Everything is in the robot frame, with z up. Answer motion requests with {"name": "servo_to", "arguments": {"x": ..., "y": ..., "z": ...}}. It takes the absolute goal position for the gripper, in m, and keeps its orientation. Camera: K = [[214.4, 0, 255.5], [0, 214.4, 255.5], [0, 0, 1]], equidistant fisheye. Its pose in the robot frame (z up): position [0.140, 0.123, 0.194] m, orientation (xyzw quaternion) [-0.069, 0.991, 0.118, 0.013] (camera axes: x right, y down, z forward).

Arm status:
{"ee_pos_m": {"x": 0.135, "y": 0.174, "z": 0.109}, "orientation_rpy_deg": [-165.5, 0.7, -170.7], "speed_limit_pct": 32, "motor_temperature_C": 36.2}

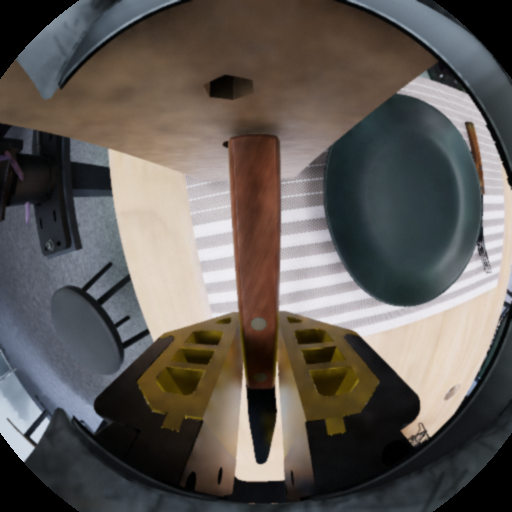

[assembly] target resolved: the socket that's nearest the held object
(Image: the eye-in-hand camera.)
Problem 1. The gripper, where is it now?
{"x": 0.135, "y": 0.174, "z": 0.109}

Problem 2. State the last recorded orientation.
[-165.5, 0.7, -170.7]
